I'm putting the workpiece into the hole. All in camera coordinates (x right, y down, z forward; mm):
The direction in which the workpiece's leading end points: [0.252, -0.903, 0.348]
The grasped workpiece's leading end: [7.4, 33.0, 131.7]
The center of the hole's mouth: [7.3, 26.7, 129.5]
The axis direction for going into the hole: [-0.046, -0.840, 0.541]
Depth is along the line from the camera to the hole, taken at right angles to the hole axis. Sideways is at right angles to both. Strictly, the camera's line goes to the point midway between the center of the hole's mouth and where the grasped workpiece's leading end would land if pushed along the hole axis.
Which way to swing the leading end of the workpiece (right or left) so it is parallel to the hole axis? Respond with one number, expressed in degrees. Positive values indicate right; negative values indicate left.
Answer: -18

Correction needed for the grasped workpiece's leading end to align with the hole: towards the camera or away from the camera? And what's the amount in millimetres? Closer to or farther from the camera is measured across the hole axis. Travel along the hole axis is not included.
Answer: towards, 5.2 mm

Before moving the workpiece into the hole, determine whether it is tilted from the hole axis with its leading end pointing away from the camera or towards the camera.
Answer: towards

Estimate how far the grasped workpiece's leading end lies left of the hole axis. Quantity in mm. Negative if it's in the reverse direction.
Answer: 0.5
